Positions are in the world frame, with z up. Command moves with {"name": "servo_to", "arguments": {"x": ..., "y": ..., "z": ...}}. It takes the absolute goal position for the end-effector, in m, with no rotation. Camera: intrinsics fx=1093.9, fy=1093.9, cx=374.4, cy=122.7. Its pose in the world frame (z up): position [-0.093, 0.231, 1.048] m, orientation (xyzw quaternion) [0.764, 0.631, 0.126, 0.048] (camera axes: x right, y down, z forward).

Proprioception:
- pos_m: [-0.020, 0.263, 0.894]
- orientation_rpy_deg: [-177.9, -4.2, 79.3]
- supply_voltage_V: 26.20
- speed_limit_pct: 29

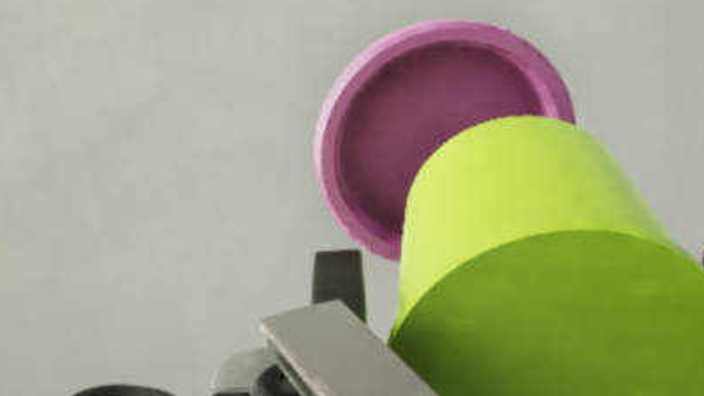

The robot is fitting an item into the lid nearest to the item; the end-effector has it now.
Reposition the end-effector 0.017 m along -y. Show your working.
Now at [-0.020, 0.263, 0.894]
Move by [0.000, -0.017, 0.000]
x: -0.020 + 0.000 = -0.020
y: 0.263 - 0.017 = 0.246
z: 0.894 + 0.000 = 0.894
Answer: {"name": "servo_to", "arguments": {"x": -0.020, "y": 0.246, "z": 0.894}}

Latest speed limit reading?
29%

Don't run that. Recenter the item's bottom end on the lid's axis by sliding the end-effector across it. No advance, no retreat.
{"name": "servo_to", "arguments": {"x": -0.026, "y": 0.257, "z": 0.894}}
